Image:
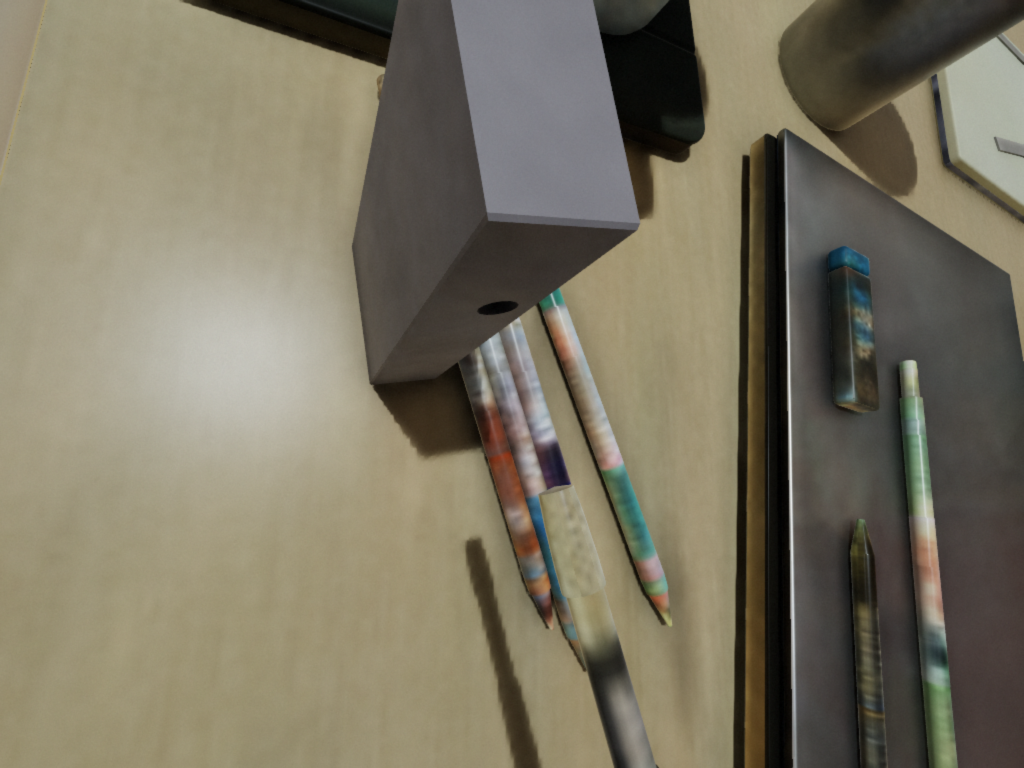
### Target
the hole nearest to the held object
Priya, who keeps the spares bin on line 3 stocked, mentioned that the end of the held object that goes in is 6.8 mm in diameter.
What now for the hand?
Tilt the held object's back end 6 degrees to the left, pivoting on its leading end. Shift the held object 4.2 mm to the left and 6.2 mm further from the camera. Then slide it straight in.
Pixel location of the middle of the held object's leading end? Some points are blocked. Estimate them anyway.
(554, 486)
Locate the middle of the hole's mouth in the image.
(497, 308)
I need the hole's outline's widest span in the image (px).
42 px
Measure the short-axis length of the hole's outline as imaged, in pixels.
12 px
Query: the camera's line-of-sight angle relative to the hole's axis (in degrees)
73 degrees
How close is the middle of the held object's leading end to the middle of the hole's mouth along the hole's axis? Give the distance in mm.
31.0 mm
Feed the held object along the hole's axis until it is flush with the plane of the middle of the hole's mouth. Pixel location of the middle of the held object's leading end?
(520, 292)
